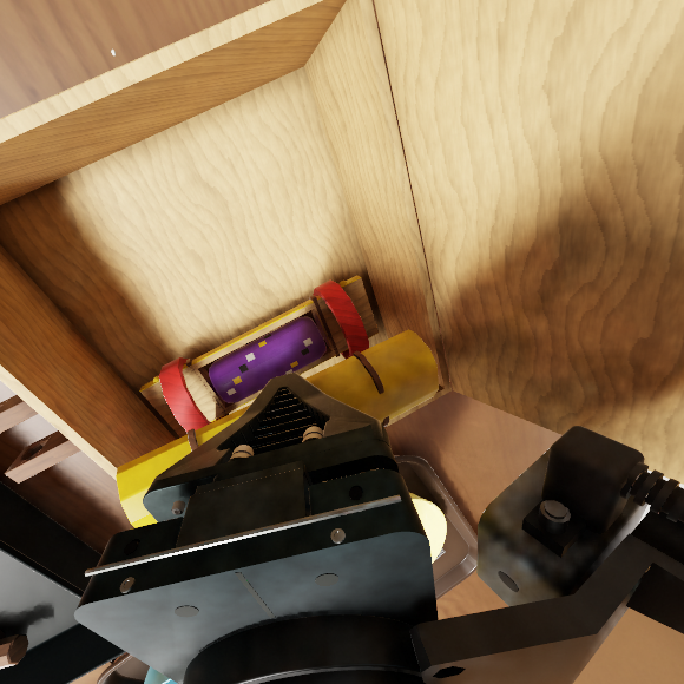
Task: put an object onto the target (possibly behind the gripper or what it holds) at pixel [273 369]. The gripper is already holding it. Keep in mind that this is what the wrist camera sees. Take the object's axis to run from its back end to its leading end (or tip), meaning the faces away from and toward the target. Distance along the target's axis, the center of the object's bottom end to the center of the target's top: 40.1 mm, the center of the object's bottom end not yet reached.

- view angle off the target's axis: 27.3 degrees
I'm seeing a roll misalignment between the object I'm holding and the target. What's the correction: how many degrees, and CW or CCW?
6.8° CCW
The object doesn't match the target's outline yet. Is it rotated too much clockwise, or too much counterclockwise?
It's rotated too much clockwise.
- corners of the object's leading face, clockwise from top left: (114, 464), (408, 326), (416, 393), (168, 525)
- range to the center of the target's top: 18.9 cm
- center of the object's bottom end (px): (291, 422)
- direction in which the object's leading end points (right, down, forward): [-0.39, -0.40, 0.83]
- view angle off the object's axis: 39.4 degrees
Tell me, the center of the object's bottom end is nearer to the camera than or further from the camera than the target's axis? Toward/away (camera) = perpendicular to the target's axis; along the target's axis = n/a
further
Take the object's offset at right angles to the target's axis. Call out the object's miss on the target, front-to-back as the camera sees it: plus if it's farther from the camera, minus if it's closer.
+11.7 mm
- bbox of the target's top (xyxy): [224, 340, 320, 398]
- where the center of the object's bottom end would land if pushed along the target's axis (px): (276, 385)
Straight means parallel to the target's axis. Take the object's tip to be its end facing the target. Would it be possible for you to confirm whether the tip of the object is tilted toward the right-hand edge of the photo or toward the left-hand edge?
It is tilted toward the left-hand edge.
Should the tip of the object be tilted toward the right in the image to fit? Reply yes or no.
yes
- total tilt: 5.9 degrees
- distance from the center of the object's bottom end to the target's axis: 11.8 mm
